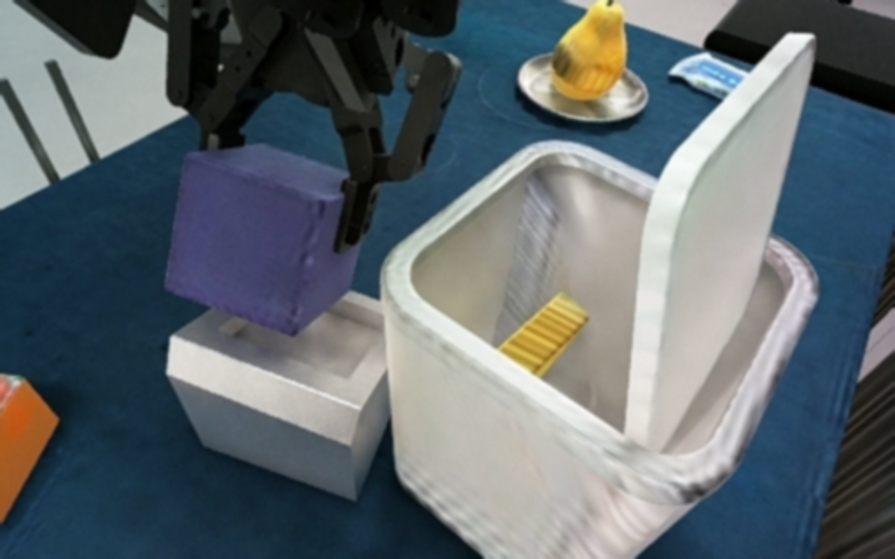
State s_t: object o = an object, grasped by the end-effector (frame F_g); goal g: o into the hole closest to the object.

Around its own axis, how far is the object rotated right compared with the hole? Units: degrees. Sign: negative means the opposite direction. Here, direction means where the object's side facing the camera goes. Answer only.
-1
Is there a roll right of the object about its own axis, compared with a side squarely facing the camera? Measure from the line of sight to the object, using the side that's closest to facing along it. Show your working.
Across its leading end, its midline runs from [206, 271] to [323, 314]
Square to the camera, that would run from [195, 280] to [328, 304]
So it's rolled about 24° left
=> No
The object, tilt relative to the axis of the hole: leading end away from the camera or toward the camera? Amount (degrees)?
Toward, 4°
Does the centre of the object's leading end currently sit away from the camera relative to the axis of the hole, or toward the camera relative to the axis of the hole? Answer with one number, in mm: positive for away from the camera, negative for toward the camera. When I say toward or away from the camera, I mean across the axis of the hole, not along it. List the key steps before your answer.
Leading end at [264, 292], hole at [313, 323]
Gap along the axis ≈ 11.3 mm
Pushed straight in, it lands at [261, 310]
Its miss has a component of 4.0 px away from the camera
Scale that way ≈ 0.94 px/mm
Offset = 4.0 / 0.94 = 4.3 mm
=> 4.3
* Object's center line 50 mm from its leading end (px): [282, 205]
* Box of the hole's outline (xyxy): [216, 278, 392, 379]
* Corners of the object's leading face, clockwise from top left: [162, 291], [242, 255], [348, 293], [292, 340]
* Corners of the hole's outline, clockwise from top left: [216, 329], [285, 278], [392, 317], [348, 379]
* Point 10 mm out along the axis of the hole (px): [316, 307]
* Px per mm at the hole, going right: 1.8
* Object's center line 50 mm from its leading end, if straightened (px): [279, 207]
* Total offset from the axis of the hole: 28.6 mm
